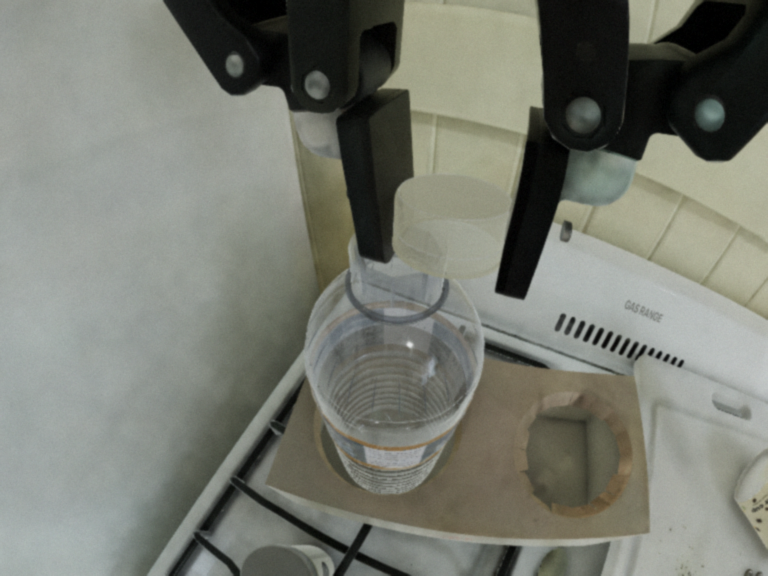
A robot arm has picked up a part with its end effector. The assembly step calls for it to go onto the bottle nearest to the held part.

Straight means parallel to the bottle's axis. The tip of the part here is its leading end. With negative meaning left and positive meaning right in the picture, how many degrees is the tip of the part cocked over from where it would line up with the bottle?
2°
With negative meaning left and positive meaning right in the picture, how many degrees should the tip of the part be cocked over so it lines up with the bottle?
-2°
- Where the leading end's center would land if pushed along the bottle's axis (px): [448, 255]
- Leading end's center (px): [450, 244]
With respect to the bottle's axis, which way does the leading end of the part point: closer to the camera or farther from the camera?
Closer
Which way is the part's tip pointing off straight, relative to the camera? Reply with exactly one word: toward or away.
toward
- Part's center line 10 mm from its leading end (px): [454, 206]
